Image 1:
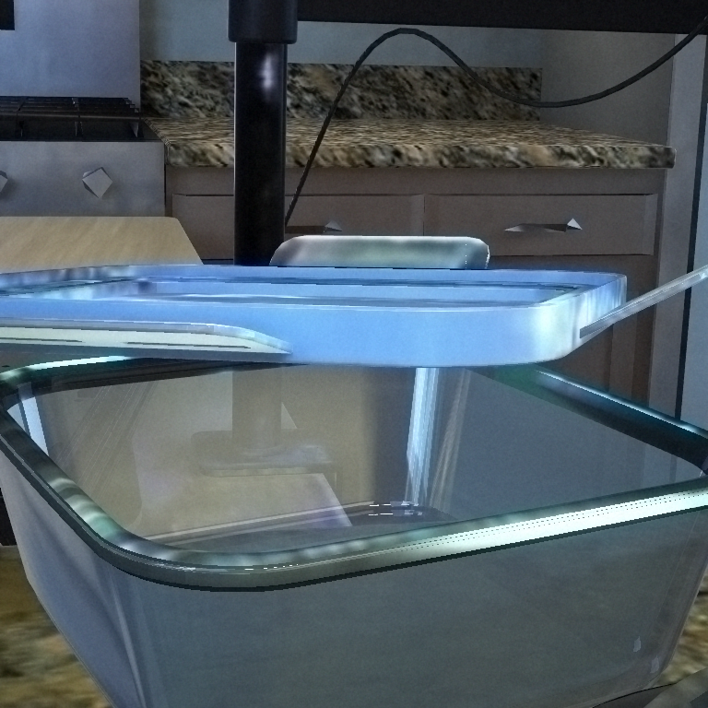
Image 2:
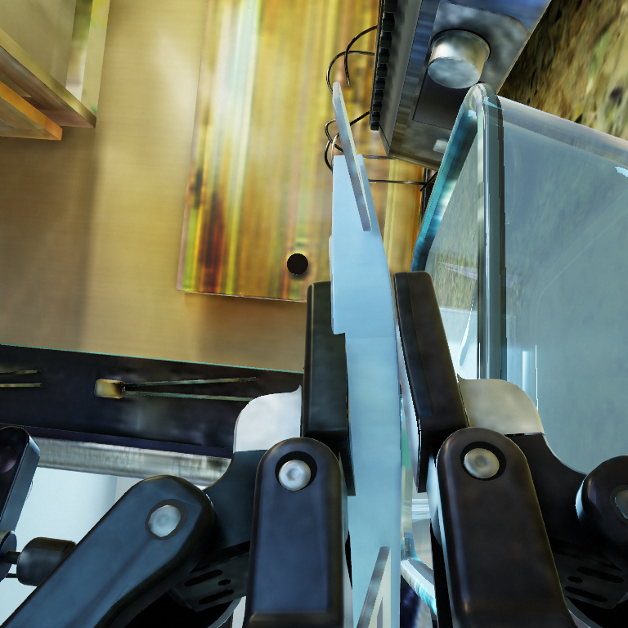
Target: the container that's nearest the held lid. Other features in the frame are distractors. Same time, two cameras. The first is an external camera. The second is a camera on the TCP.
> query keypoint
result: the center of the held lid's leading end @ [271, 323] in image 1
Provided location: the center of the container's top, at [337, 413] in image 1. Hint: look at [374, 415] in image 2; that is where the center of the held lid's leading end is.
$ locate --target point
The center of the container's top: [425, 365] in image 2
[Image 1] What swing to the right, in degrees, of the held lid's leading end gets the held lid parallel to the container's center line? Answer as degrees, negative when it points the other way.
-1.0
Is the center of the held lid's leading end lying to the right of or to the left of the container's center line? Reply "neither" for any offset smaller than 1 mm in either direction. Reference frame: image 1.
left
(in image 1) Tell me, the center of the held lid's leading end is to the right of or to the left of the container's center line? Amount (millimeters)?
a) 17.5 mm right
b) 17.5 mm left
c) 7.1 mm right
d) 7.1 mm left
b
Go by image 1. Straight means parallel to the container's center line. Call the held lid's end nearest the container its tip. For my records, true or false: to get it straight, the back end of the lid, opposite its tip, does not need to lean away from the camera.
True
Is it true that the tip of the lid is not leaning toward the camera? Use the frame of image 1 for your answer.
No
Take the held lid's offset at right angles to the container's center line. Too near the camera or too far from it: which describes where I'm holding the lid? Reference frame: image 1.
Too far from it.
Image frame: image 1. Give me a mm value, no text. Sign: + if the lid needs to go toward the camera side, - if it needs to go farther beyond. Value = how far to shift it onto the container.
17.2
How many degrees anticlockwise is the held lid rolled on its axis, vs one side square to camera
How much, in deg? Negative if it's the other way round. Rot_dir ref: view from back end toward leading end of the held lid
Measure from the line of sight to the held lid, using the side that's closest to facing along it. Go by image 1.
-21.4
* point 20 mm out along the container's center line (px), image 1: [338, 336]
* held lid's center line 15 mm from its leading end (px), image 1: [270, 266]
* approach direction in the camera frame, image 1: [-0.02, 0.97, 0.23]
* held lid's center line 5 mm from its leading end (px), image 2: [360, 416]
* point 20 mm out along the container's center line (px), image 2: [375, 360]
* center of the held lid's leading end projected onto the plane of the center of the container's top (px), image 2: [427, 421]
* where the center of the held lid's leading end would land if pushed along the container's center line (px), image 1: [270, 394]
